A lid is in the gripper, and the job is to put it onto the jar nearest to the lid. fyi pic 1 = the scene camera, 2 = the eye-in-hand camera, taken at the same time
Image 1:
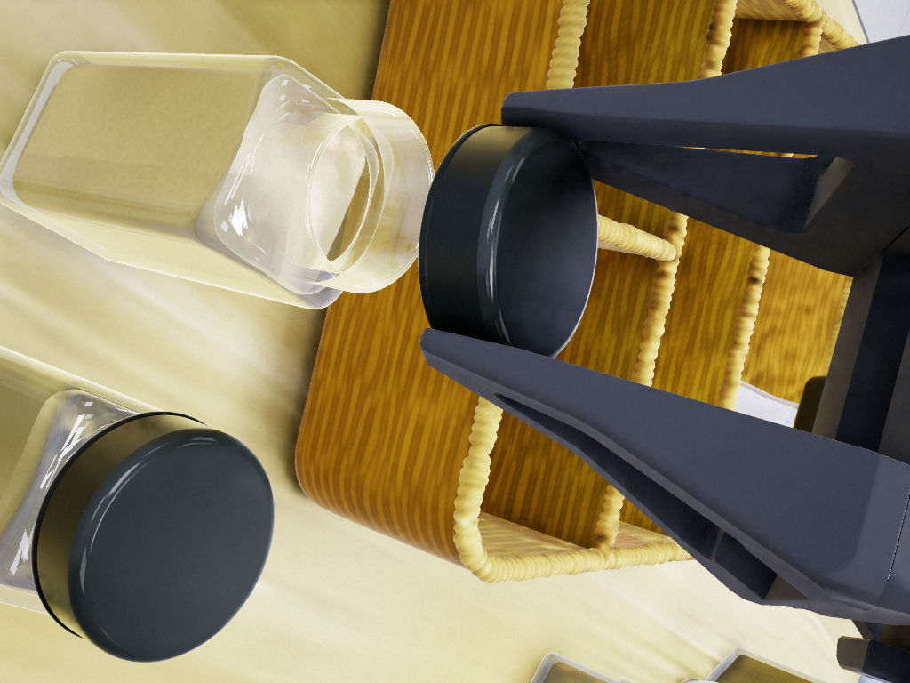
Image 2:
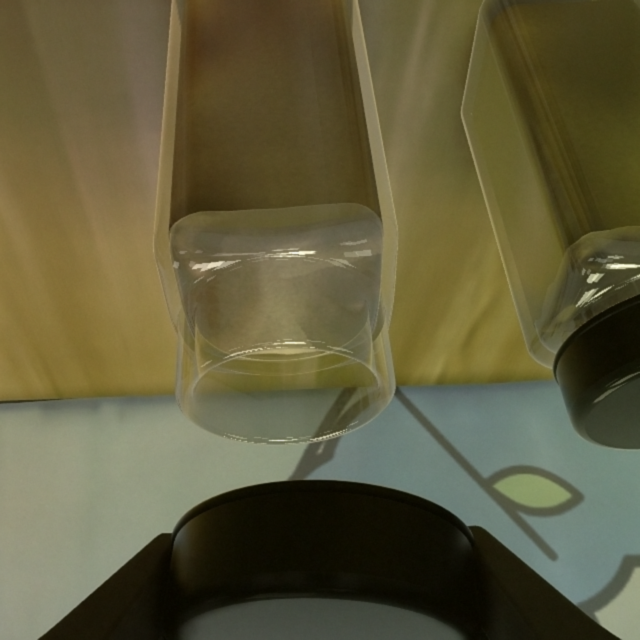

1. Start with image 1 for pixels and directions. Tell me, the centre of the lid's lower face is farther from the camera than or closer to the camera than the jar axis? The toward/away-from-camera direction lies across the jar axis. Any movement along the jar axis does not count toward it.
Farther
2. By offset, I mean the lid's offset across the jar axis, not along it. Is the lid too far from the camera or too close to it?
Too far from the camera, by 2.6 mm.
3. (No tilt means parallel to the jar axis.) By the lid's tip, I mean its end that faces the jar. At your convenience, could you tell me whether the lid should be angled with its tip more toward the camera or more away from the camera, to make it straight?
Away
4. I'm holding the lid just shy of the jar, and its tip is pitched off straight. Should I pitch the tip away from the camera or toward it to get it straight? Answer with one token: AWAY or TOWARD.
AWAY
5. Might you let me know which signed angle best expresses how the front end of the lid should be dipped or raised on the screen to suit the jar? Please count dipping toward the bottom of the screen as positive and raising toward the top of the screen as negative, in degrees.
-3°
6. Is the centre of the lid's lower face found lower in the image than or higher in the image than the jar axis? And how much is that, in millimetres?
5.1 mm lower
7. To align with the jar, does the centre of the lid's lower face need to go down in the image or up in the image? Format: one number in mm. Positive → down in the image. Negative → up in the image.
-5.1
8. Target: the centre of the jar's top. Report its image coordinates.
[374, 199]
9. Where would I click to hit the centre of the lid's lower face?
[484, 244]
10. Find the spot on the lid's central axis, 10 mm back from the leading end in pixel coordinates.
[532, 249]
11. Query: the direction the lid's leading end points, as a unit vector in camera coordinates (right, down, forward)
[-0.84, -0.13, 0.52]
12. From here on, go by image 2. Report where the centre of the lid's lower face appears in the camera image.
[323, 550]
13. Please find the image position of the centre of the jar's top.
[287, 402]
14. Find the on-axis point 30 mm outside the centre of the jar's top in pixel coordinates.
[298, 583]
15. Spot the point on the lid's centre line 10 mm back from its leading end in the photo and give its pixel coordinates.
[321, 621]
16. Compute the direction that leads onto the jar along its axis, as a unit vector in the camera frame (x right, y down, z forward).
[-0.08, -0.82, 0.56]
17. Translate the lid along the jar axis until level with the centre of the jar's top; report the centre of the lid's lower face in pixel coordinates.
[310, 388]
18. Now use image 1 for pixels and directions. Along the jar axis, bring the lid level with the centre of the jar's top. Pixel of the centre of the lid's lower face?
[380, 227]
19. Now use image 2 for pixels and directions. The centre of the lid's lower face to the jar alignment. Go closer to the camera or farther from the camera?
Farther
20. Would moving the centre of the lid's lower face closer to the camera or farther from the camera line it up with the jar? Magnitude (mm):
4.2 mm farther
